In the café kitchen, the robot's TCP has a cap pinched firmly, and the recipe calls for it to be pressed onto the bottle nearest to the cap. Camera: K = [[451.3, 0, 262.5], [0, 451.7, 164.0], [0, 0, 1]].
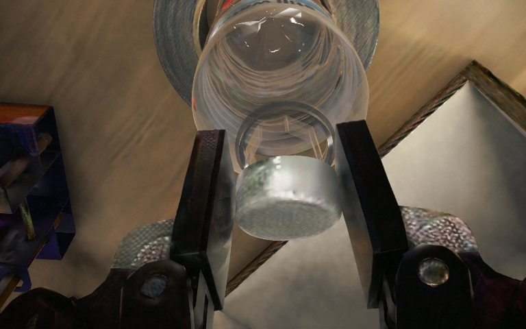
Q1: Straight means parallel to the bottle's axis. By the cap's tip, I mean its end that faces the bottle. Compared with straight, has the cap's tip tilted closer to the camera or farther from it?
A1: Closer to the camera.

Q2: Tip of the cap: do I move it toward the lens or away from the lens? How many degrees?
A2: Away from the lens, 29°

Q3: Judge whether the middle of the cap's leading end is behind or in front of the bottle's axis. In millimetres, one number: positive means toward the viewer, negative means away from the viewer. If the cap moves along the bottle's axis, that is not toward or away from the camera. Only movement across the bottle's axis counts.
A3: -0.2

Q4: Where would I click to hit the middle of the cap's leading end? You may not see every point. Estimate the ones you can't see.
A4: (286, 182)

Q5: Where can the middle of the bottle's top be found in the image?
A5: (284, 163)

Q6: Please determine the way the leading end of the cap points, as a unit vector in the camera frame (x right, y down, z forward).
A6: [-0.05, -0.86, 0.51]

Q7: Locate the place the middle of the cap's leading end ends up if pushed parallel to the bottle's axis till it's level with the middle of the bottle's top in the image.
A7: (284, 164)

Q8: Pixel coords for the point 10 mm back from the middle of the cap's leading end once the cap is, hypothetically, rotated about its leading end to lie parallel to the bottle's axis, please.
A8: (288, 205)
